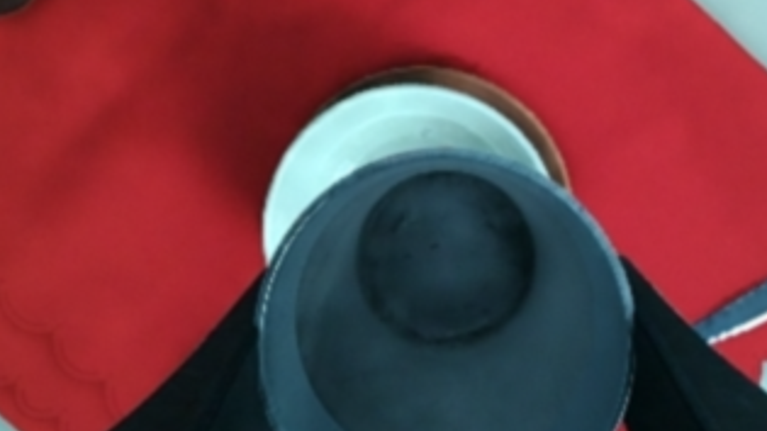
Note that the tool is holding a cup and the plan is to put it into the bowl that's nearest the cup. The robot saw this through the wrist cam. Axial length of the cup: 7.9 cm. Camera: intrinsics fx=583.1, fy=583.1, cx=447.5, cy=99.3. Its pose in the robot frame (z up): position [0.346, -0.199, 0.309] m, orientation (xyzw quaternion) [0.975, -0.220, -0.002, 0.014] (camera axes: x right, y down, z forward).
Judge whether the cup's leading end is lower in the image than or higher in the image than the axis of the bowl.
higher
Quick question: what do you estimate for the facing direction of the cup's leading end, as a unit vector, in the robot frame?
[-0.04, -0.07, -1.00]
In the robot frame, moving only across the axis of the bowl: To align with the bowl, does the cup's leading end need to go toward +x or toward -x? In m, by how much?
-x, 0.0163 m
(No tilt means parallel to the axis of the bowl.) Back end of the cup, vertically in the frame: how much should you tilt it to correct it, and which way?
4.4°, down
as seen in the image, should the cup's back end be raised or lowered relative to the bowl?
it should be lowered.
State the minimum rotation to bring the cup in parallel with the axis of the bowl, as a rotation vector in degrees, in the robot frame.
[4, -2, 0]
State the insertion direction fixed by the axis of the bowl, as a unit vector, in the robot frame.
[0.00, 0.00, -1.00]
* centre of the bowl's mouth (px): (411, 233)
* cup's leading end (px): (445, 255)
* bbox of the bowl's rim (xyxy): [269, 93, 550, 372]
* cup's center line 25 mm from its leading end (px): (445, 274)
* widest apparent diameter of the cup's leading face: 173 px
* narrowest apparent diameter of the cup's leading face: 170 px
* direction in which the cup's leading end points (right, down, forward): [0.00, 0.05, 1.00]
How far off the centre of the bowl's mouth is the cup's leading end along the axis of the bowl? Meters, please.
Can't tell exactly from nearly end-on: about 0.0440 to 0.0710 m. A look from the side would help.
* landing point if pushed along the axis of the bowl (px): (445, 217)
